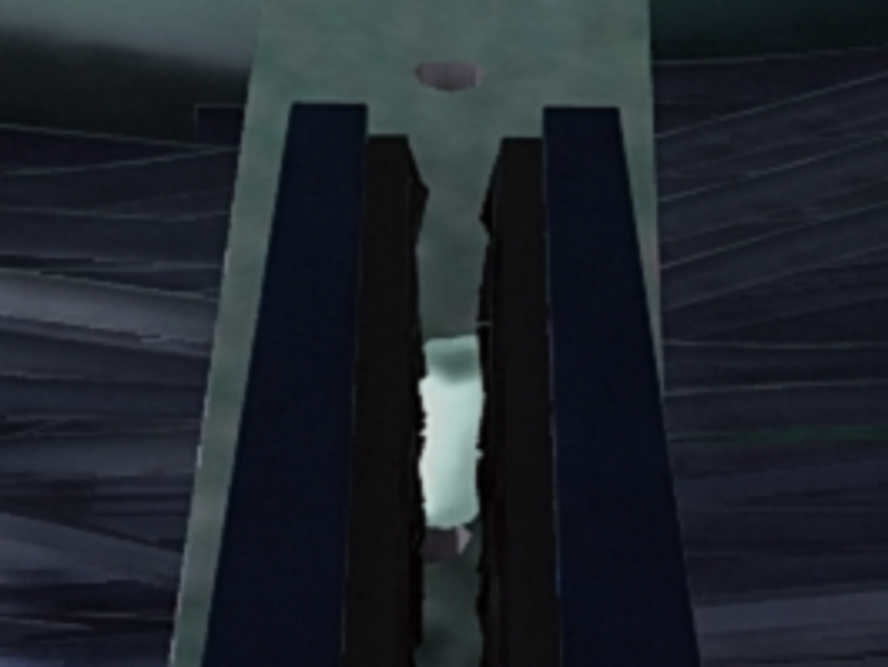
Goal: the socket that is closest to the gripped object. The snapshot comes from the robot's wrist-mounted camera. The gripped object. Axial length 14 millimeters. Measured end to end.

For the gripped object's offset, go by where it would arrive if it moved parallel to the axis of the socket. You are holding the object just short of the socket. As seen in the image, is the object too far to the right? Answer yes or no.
Yes

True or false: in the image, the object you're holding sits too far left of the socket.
False

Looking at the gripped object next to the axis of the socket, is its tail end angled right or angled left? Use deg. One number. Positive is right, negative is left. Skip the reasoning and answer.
4

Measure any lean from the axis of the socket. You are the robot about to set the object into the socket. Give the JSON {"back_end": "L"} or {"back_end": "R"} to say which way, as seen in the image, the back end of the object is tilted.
{"back_end": "R"}

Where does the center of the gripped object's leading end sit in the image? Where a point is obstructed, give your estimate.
(445, 527)

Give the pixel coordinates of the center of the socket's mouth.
(425, 542)

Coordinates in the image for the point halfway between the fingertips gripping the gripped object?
(451, 318)

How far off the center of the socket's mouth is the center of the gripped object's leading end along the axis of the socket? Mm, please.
1.4 mm

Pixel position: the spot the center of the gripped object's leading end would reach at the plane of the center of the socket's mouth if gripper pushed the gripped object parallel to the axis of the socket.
(446, 544)

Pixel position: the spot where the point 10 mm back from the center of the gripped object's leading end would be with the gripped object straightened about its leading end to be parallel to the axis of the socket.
(438, 401)
